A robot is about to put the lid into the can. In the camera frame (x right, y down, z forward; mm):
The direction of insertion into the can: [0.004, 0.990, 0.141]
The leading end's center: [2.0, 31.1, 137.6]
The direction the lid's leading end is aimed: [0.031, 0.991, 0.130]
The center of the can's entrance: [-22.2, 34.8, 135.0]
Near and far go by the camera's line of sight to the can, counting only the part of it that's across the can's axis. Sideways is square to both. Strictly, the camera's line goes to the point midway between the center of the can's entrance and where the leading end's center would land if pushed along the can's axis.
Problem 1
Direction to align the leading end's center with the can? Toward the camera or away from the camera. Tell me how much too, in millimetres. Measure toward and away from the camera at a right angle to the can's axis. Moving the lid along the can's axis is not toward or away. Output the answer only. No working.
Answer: Toward, 1.2 mm

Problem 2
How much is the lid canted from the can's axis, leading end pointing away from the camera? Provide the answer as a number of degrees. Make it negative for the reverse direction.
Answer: -0.7

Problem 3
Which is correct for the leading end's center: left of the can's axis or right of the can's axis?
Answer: Right

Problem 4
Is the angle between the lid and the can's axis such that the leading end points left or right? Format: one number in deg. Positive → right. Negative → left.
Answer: +1.5
